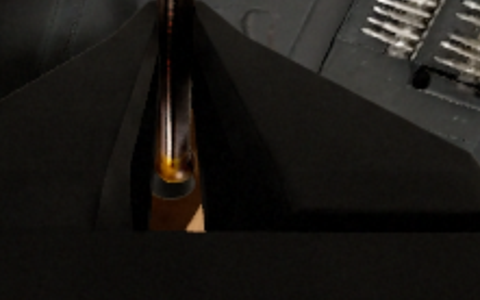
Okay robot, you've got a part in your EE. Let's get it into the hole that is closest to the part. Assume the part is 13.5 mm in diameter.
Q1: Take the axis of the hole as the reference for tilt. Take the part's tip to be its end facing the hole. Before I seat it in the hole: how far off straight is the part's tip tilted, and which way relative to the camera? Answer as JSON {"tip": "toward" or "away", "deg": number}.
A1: {"tip": "away", "deg": 19.2}
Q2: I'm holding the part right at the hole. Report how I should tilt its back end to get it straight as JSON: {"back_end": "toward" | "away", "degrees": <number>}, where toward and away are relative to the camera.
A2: {"back_end": "away", "degrees": 19.2}
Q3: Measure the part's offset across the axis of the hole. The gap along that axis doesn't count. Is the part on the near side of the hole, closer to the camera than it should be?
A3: No
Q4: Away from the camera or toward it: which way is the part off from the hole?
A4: away
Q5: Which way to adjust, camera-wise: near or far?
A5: Near.
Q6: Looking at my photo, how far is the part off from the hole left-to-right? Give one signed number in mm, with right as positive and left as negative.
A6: +1.6 mm
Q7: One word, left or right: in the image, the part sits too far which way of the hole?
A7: right
